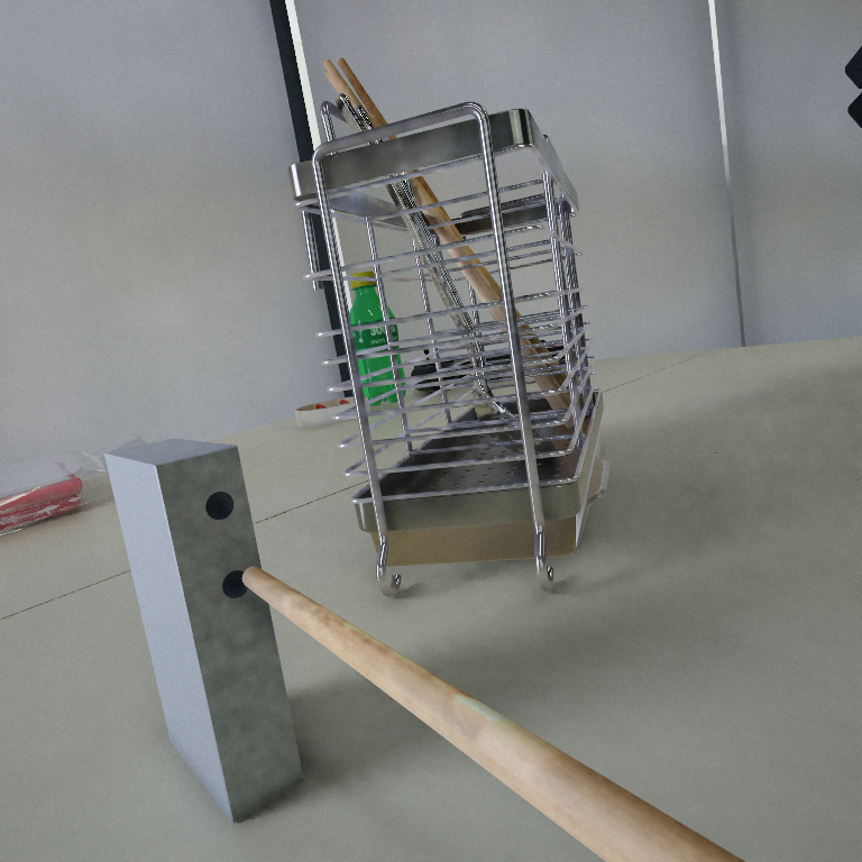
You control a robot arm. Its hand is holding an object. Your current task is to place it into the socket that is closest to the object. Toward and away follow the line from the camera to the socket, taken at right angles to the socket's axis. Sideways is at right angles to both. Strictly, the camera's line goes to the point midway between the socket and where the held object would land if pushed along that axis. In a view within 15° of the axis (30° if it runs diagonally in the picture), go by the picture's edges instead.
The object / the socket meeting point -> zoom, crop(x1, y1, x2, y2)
crop(210, 500, 340, 630)
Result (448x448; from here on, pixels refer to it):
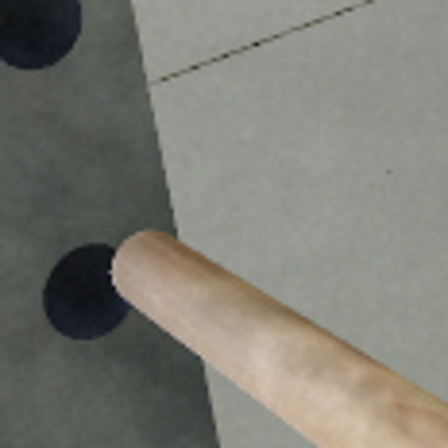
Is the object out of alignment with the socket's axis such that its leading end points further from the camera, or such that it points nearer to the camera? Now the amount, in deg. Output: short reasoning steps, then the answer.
If it were straight, the object would be seen about 26° from end-on
It's seen about 33° from end-on
Its back end leans 33 - 26 = 7° further from the camera, so its leading end points nearer to the camera
=> Nearer, 7 degrees
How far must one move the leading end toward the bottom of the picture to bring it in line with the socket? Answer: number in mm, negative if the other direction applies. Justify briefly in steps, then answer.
Leading end at (143, 263), socket at (90, 292)
Gap along the axis ≈ 5.3 mm
Pushed straight in, it lands at (107, 245)
Its miss has a component of 49.2 px toward the top of the picture
Scale that way ≈ 17.94 px/mm
Offset = 49.2 / 17.94 = 2.7 mm
=> 2.7
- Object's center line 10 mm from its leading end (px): (227, 320)
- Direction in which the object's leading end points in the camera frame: [-0.65, -0.14, 0.74]
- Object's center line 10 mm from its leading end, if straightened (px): (217, 301)
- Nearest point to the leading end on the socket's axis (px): (125, 311)
